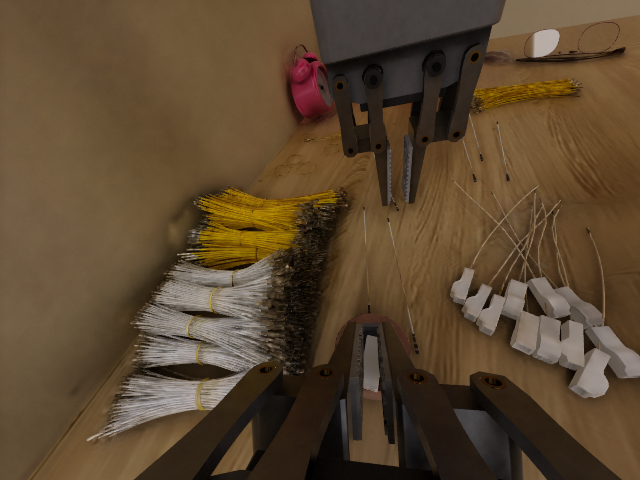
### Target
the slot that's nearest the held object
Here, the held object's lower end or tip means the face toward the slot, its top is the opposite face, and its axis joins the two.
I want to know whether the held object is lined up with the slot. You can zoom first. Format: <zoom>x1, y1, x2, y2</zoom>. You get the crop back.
<zoom>280, 300, 440, 460</zoom>
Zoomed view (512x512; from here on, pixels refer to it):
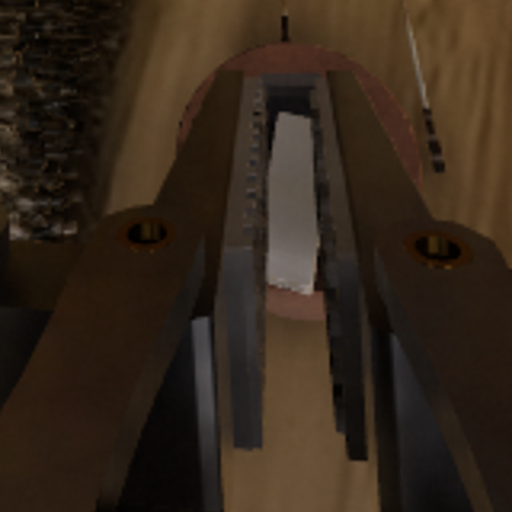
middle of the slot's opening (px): x=293, y=155
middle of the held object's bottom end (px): x=294, y=204
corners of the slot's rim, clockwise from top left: x=264, y=85, x=316, y=85, x=327, y=235, x=268, y=232
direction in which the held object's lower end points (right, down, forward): [0.18, 0.66, 0.73]
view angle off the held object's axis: 15°
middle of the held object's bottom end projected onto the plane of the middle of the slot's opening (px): x=296, y=214
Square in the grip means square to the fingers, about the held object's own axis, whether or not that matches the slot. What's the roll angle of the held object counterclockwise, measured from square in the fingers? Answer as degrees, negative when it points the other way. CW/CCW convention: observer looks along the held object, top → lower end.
-12
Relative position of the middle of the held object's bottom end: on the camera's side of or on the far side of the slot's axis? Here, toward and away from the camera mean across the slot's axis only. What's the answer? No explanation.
camera's side
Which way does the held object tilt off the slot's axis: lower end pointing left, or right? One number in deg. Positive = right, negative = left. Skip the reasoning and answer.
-2
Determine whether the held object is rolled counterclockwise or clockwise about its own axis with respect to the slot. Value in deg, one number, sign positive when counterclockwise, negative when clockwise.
-12
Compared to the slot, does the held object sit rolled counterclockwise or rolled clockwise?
clockwise
